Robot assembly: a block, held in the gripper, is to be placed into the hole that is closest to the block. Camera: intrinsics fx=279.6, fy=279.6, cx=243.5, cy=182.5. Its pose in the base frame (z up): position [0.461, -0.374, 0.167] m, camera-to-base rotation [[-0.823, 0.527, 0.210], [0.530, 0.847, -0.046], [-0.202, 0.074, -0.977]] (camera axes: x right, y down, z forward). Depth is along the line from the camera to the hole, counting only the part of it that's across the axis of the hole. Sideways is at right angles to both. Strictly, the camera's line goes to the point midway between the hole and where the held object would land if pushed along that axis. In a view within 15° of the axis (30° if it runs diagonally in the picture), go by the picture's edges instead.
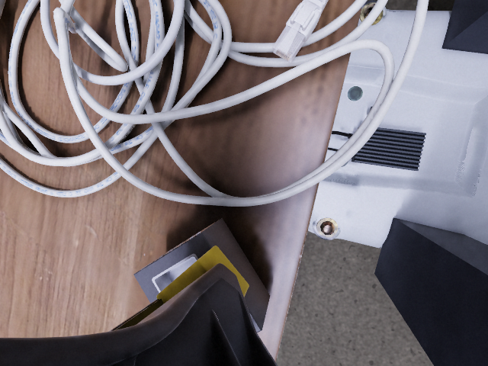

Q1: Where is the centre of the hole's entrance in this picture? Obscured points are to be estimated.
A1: (187, 290)

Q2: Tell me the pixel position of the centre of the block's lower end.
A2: (214, 280)

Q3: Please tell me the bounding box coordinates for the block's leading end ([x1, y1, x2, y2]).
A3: [180, 243, 250, 315]

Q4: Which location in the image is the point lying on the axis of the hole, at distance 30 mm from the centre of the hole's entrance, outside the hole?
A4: (157, 323)

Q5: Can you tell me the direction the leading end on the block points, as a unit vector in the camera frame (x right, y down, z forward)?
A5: [0.21, -0.04, 0.98]

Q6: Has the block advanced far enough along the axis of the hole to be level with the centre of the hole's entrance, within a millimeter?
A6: No

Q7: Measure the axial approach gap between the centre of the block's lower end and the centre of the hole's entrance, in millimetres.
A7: 5.0 mm

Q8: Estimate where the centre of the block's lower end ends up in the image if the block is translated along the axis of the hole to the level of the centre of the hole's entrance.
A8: (217, 275)

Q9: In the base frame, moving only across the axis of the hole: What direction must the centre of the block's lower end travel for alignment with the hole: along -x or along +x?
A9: +x

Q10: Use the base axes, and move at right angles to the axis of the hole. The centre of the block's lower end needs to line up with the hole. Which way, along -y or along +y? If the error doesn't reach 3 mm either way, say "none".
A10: none

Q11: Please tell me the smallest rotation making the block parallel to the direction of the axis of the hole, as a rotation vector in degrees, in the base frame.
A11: [-2, 1, 0]

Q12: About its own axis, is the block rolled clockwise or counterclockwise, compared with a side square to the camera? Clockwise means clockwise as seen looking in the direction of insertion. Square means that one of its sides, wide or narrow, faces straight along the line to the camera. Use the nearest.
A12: Clockwise

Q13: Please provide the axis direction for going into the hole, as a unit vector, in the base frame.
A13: [0.00, 0.00, -1.00]

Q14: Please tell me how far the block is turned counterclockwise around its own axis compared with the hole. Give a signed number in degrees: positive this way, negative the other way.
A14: 9

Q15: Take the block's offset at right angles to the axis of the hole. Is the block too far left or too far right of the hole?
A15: right

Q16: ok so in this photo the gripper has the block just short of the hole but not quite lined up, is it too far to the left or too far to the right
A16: too far to the right

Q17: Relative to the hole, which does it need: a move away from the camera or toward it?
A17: away

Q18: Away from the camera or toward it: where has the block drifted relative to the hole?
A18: Toward it
